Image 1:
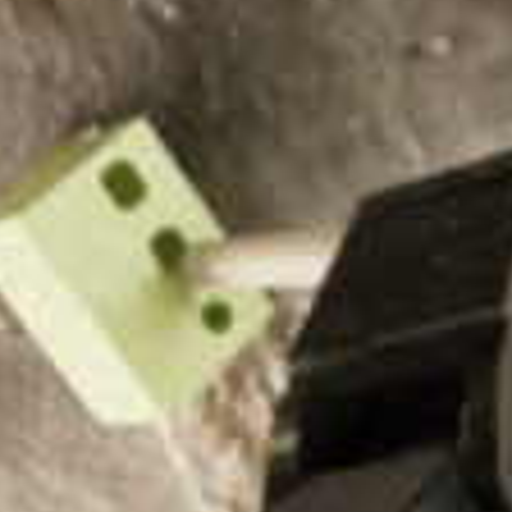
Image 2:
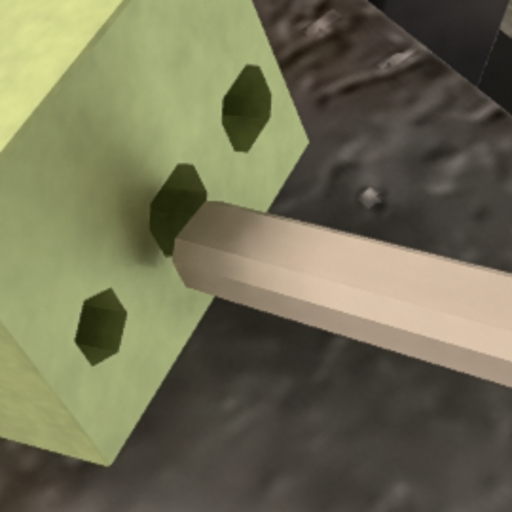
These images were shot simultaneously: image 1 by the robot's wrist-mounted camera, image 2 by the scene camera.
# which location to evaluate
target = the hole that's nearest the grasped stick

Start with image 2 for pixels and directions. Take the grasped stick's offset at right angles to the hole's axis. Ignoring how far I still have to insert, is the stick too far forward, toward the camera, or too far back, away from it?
It's too far forward.
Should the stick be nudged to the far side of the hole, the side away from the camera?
Yes
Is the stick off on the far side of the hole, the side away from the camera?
No
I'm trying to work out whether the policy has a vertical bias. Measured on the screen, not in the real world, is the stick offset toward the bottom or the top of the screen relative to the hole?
Bottom
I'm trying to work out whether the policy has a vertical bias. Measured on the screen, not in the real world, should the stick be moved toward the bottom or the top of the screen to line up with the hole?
Top
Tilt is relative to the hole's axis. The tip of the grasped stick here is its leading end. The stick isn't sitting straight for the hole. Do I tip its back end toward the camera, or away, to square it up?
Away
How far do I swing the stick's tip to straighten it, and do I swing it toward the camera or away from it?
3°, toward the camera
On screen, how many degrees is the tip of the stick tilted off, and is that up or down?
6°, up
